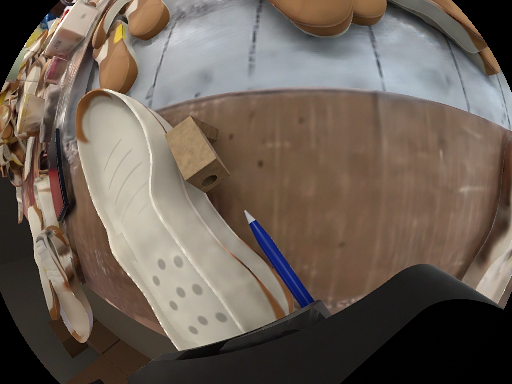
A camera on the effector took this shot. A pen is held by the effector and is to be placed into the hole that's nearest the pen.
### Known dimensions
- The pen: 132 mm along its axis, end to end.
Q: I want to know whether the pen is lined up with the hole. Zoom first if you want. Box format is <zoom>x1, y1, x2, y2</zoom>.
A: <zoom>170, 140, 300, 270</zoom>
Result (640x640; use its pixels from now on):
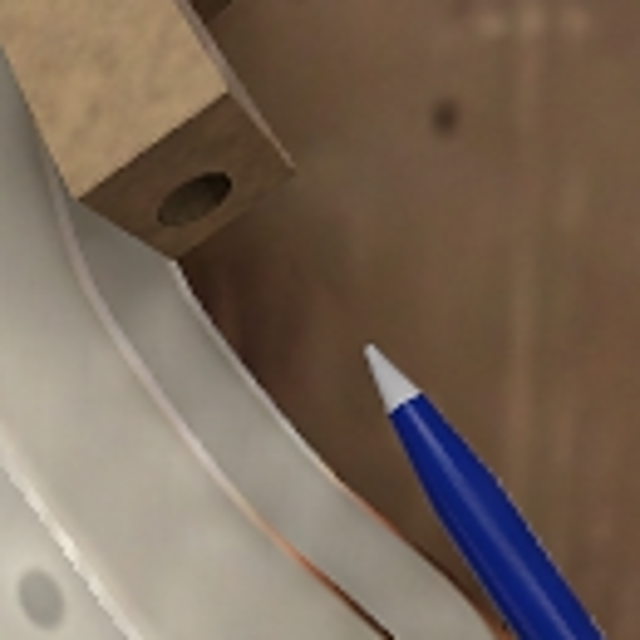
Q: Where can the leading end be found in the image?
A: [368, 347]
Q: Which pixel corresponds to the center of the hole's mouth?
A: [194, 200]
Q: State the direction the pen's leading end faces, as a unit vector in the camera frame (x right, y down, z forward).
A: [-0.54, -0.78, 0.31]
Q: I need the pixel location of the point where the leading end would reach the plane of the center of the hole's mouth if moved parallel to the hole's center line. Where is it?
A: [261, 177]
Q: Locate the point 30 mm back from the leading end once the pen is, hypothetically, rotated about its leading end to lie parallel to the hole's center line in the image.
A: [515, 571]
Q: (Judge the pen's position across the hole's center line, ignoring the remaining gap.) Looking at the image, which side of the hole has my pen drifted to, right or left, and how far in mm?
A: Right, 8.3 mm
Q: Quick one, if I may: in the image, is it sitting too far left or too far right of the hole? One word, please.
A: right
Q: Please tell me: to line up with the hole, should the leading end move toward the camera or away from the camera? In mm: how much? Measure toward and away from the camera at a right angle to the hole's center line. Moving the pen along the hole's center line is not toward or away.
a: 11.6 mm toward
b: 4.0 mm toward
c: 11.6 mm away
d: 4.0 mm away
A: b
